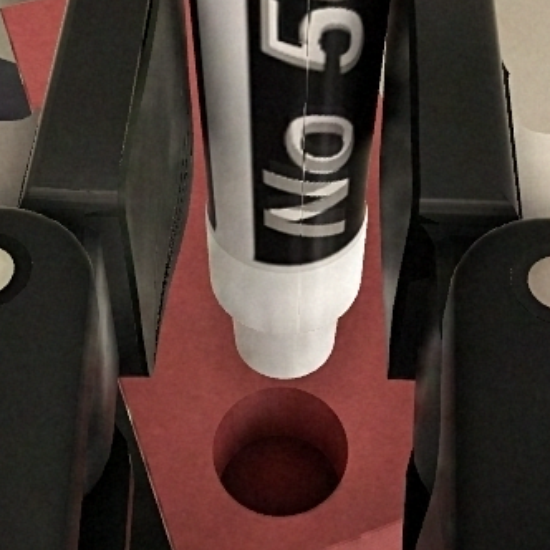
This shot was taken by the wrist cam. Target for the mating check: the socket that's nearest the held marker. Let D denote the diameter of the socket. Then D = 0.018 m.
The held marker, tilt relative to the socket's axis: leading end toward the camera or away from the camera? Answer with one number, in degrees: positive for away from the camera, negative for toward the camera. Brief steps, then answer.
If it were straight, the held marker would be seen about 26° from end-on
It's seen about 35° from end-on
Its back end leans 35 - 26 = 9° away from the camera, so its leading end points toward the camera
So: -9

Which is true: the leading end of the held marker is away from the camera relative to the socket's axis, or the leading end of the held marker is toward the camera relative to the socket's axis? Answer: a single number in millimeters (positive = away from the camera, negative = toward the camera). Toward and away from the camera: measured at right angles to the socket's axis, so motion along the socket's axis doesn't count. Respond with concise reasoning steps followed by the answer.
Leading end at (284, 336), socket at (280, 449)
Gap along the axis ≈ 19.0 mm
Pushed straight in, it lands at (283, 397)
Its miss has a component of 52.6 px away from the camera
Scale that way ≈ 7.0 px/mm
Offset = 52.6 / 7.0 = 7.5 mm
So: 7.5

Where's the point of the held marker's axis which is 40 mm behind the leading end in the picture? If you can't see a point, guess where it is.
(288, 90)

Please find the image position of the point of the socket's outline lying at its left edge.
(212, 448)

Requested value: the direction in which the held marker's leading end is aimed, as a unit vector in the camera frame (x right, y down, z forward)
[-0.04, 0.63, 0.78]

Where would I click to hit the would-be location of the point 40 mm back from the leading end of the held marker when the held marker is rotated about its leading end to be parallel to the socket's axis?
(290, 142)
